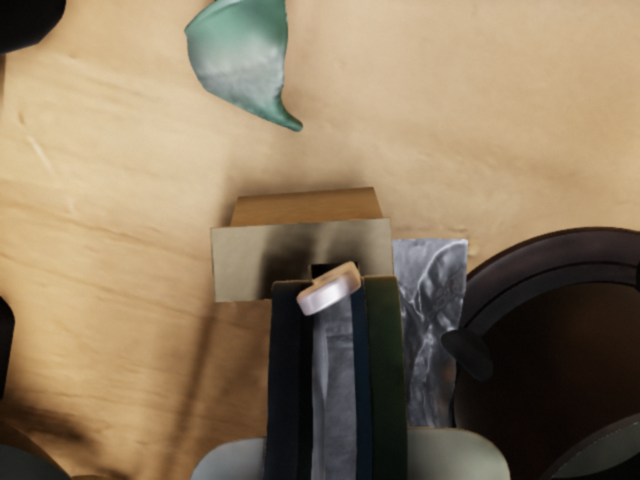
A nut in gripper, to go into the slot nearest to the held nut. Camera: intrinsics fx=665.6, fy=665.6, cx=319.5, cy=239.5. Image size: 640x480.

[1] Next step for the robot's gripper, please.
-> Roll the nut 25° clockwise, as seen from its rear end. Then guide it straight in.

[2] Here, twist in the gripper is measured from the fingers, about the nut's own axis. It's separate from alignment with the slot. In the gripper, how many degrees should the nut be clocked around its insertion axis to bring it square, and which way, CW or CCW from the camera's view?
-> 25° CW

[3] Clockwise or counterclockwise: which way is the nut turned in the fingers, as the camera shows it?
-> counterclockwise
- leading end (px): (333, 279)
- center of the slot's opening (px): (333, 273)
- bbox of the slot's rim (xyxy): [307, 261, 360, 284]
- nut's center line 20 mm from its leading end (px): (328, 292)
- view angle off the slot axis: 4°
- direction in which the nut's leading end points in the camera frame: [0.05, -0.04, 1.00]

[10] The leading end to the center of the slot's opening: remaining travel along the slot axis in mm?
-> Can't tell exactly from nearly end-on: about 7 to 22 mm. A look from the side would help.
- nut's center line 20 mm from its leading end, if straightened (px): (330, 289)
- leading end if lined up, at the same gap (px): (332, 281)
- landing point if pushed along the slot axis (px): (334, 271)
